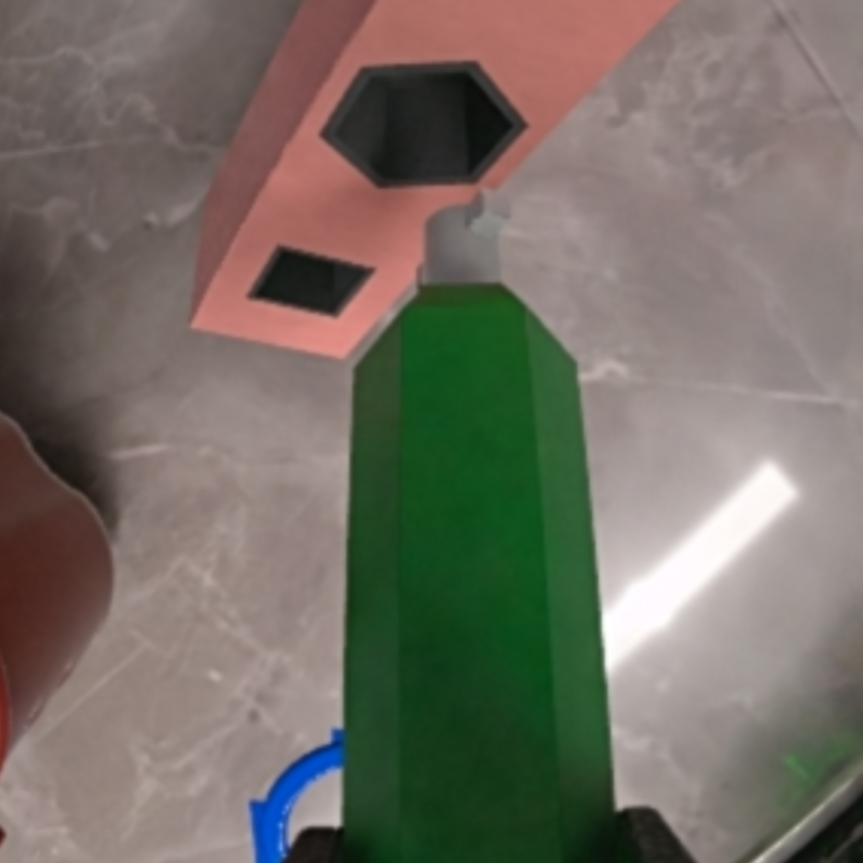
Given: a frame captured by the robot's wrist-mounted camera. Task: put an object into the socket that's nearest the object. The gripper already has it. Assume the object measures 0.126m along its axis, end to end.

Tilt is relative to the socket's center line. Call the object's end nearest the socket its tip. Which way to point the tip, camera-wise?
Toward the camera.
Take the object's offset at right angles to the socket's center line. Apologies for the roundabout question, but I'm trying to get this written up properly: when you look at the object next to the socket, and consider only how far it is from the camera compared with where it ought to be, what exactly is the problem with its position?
It's too close to the camera
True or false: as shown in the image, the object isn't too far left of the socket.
True
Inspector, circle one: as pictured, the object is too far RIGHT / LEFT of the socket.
Right
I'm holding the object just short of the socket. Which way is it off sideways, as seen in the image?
Right.
